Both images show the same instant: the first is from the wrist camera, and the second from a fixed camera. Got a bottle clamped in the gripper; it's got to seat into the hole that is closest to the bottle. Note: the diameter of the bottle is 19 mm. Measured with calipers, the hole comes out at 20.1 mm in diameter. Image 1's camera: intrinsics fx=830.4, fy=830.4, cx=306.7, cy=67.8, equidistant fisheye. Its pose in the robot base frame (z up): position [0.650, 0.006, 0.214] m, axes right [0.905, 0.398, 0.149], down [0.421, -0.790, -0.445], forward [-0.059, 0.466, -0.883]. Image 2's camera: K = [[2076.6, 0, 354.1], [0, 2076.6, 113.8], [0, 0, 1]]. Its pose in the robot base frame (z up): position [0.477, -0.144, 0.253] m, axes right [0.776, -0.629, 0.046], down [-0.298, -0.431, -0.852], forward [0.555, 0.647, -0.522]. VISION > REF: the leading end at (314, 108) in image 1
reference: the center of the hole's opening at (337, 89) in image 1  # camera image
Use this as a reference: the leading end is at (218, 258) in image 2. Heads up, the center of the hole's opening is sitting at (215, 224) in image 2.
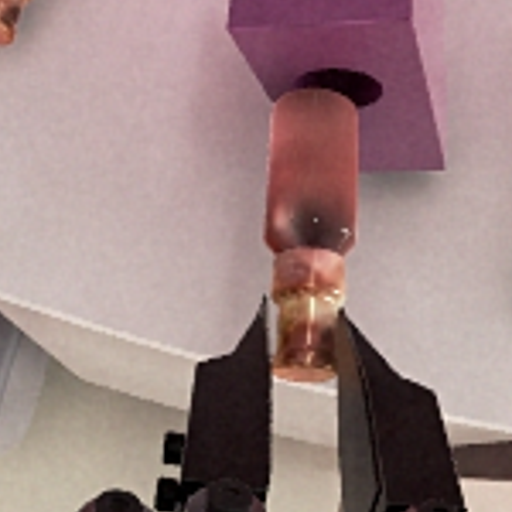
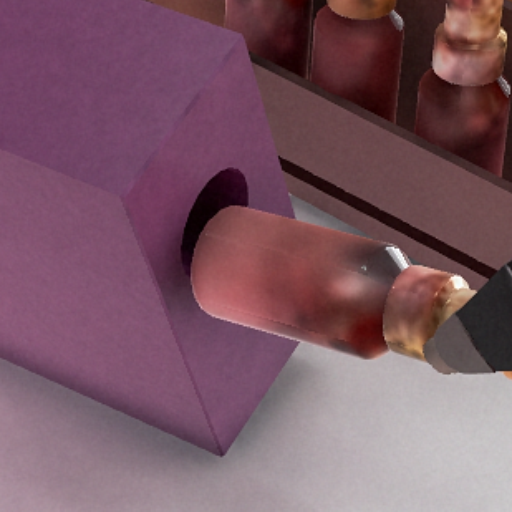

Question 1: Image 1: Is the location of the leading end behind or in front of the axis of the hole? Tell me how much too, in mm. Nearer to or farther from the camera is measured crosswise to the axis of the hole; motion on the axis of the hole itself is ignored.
2 mm behind

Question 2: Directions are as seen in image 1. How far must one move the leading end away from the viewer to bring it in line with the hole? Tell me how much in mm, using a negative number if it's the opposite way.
-2

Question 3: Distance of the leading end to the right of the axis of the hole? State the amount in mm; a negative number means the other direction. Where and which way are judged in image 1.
-5

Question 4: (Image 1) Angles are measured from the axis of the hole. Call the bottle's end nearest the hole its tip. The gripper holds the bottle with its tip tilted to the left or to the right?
The tip is tilted to the left.

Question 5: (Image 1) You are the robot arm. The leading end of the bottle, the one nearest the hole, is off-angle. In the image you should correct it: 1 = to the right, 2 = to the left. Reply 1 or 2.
1

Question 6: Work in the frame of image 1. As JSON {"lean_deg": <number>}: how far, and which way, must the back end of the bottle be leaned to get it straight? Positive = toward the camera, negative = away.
{"lean_deg": -8}

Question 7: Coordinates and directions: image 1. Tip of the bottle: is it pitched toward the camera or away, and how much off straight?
Away, 8°
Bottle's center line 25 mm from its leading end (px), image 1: (310, 212)
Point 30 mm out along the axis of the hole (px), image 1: (330, 222)
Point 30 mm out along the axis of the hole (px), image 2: (368, 285)
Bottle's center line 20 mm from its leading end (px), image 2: (320, 285)
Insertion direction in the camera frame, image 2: [-0.86, -0.30, 0.42]
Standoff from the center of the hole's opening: 4 mm
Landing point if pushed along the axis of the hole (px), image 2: (200, 251)
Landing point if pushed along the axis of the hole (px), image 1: (315, 93)

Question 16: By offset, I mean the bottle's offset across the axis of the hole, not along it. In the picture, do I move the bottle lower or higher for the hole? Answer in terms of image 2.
Move it higher in the picture.

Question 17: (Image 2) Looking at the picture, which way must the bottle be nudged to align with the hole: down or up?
Up
